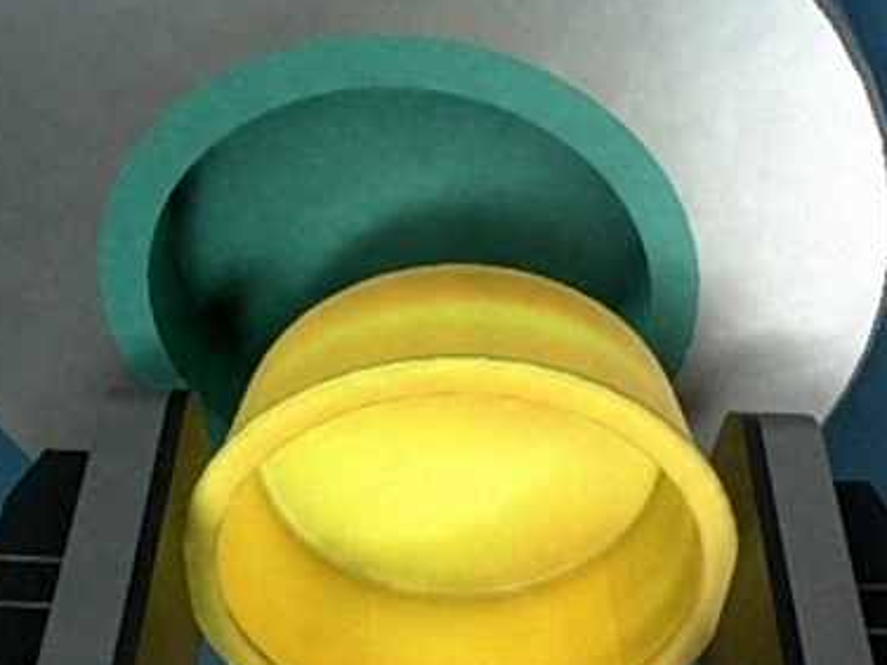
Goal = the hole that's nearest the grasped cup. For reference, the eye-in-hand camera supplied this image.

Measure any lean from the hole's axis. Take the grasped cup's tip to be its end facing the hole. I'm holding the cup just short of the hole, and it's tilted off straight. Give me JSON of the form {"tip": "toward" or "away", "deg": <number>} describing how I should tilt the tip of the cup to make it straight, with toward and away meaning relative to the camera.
{"tip": "toward", "deg": 5}
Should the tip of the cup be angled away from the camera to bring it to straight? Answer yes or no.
no
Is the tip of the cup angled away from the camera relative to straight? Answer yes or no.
yes
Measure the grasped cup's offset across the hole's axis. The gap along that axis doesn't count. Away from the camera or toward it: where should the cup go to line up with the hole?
Toward it
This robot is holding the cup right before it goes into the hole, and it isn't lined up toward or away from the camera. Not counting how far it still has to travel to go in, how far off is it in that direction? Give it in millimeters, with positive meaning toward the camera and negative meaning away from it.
-11 mm
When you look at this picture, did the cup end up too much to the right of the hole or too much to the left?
right
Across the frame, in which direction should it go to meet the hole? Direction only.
left
